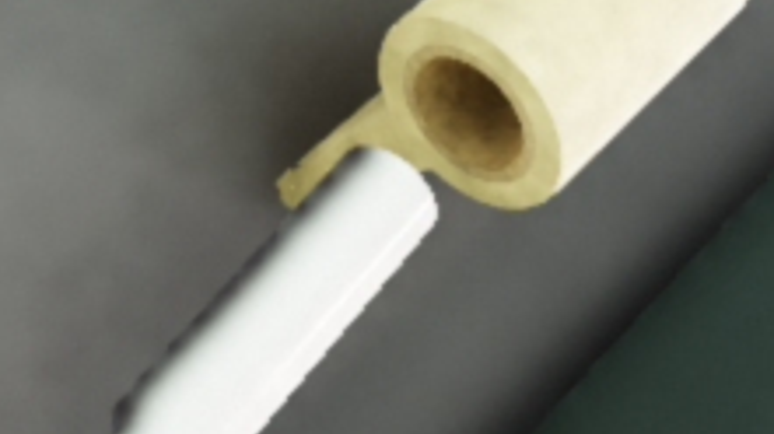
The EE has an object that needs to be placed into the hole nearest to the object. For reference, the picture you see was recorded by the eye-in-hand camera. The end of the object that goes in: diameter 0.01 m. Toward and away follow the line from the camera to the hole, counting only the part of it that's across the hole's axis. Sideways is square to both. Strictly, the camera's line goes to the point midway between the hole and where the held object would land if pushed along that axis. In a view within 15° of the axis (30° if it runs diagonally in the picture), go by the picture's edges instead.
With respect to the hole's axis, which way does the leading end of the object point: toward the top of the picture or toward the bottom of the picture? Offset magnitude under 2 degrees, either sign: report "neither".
Up
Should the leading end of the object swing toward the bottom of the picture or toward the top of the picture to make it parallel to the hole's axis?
Down
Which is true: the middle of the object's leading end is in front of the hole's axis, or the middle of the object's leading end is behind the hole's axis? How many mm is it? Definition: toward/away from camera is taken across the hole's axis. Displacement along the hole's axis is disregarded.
2.7 mm behind
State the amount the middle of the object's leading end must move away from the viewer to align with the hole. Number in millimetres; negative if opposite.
-2.7
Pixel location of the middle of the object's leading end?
[389, 188]
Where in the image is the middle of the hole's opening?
[468, 114]
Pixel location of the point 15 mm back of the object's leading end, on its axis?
[289, 302]
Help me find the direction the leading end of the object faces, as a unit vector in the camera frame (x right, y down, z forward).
[0.50, -0.60, 0.62]
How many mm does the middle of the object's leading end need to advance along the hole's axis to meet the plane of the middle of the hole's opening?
9.8 mm
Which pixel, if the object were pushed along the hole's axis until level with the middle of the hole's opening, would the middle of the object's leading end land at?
[456, 127]
